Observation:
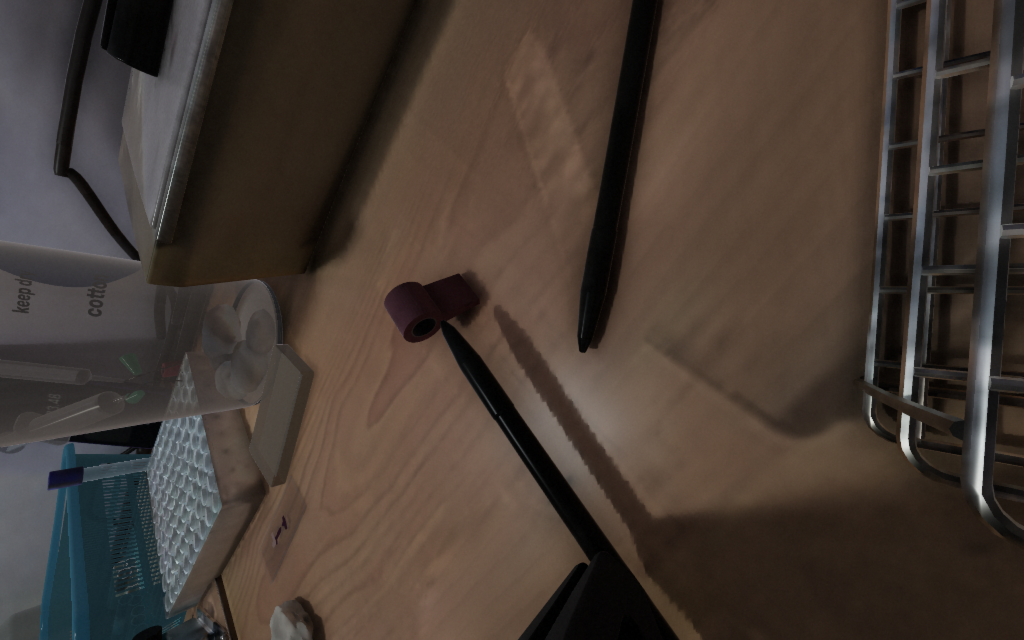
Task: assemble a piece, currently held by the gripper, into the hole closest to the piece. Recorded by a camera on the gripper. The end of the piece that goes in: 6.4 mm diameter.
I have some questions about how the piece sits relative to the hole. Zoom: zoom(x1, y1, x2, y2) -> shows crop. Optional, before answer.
zoom(370, 270, 500, 400)
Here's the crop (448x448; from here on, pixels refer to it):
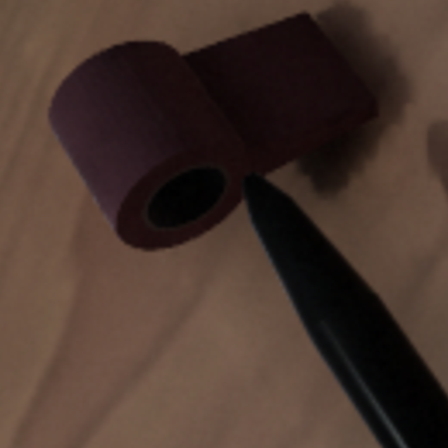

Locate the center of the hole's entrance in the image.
(187, 197)

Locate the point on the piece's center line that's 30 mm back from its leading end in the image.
(399, 396)

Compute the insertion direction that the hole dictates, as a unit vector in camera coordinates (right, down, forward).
[-0.57, -0.69, 0.44]

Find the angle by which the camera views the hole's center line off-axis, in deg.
57 degrees

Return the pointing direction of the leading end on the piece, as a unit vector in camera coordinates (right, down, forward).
[-0.58, -0.73, 0.37]

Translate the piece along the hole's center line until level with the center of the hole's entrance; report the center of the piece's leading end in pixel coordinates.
(227, 146)

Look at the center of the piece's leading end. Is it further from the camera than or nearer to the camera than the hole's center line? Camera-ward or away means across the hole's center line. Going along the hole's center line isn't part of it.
nearer

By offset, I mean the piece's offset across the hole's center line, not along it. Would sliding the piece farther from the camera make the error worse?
No

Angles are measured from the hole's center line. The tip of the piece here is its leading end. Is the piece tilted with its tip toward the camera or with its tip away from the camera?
It's tilted 5° with its tip toward the camera.

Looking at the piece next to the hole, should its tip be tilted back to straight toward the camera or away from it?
Its tip should be tilted back away from the camera.
